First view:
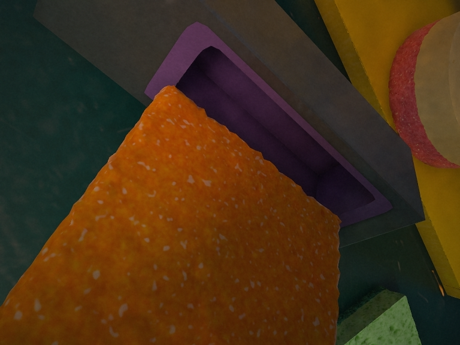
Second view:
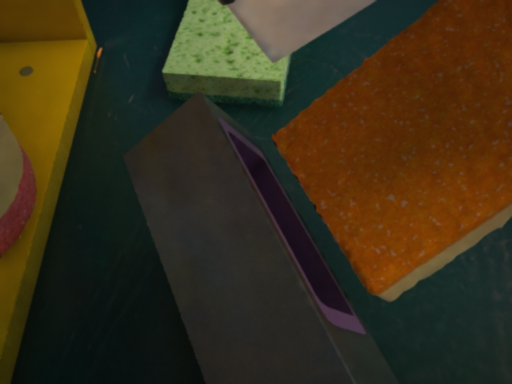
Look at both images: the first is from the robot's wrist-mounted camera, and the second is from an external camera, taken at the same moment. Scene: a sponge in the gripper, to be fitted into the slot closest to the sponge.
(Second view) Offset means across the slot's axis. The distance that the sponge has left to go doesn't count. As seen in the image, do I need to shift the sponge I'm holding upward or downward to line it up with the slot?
upward

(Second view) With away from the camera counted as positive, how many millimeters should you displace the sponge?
-2.2 mm

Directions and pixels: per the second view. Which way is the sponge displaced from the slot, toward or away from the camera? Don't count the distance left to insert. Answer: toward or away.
away
